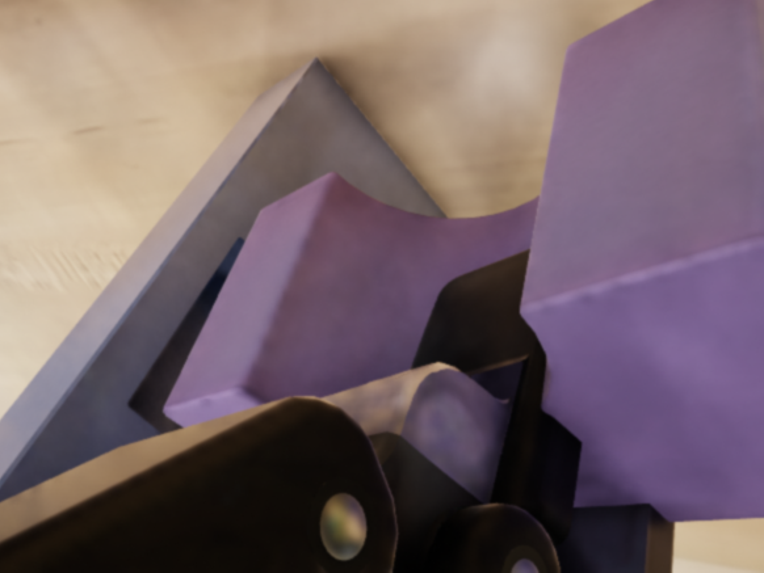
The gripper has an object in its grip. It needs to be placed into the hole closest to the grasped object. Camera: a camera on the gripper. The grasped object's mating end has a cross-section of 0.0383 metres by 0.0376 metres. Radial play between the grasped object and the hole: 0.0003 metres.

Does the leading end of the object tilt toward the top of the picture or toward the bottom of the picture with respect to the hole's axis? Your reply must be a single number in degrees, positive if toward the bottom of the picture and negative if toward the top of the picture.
1
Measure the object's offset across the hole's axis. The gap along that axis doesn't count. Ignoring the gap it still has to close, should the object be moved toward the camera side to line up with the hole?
No
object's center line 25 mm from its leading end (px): (419, 335)
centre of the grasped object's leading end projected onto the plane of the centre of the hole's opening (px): (238, 385)
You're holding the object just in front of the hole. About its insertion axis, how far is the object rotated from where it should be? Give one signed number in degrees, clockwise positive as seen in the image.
-6°
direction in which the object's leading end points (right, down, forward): [-0.69, 0.28, 0.67]
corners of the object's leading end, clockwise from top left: (258, 209), (404, 338), (345, 538), (155, 412)
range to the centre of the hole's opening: 13.5 cm
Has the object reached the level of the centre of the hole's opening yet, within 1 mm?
no
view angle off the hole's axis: 39°
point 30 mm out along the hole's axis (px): (386, 349)
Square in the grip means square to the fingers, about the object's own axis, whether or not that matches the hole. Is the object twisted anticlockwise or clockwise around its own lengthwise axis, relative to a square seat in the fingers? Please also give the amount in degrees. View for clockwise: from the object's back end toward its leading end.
anticlockwise, 6°
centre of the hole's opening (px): (263, 381)
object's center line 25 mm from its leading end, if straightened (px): (420, 337)
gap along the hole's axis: 16 mm
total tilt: 1°
